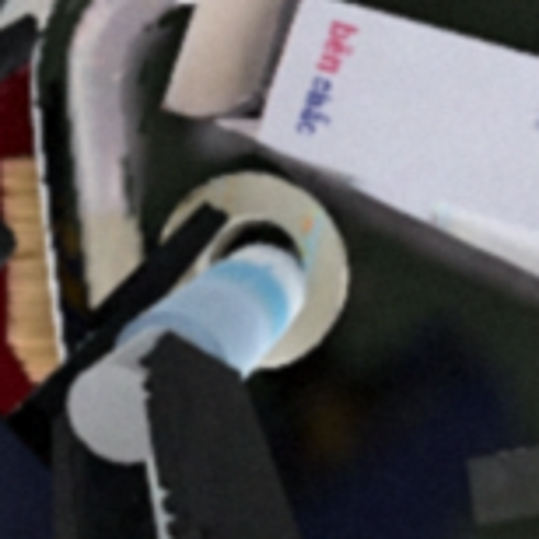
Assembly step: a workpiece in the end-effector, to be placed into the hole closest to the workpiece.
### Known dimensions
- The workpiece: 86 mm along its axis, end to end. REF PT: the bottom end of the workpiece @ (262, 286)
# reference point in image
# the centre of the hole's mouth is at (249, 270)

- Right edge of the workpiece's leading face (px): (305, 287)
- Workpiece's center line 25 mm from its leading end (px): (232, 313)
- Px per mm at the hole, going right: 4.0
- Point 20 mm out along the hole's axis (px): (238, 270)
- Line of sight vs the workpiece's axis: 20°
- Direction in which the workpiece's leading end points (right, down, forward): [0.27, 0.00, 0.96]
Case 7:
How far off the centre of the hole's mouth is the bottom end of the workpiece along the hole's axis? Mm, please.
Hard to tell from nearly end-on: about 1 to 24 mm. A side view would settle it.
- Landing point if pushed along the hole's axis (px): (265, 286)
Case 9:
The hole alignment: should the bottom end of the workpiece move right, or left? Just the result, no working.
Left
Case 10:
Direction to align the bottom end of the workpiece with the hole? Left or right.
Left
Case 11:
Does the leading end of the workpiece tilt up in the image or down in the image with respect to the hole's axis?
Up
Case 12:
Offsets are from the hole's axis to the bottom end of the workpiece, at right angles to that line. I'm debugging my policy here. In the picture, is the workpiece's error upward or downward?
Downward
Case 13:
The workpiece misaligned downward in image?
Yes
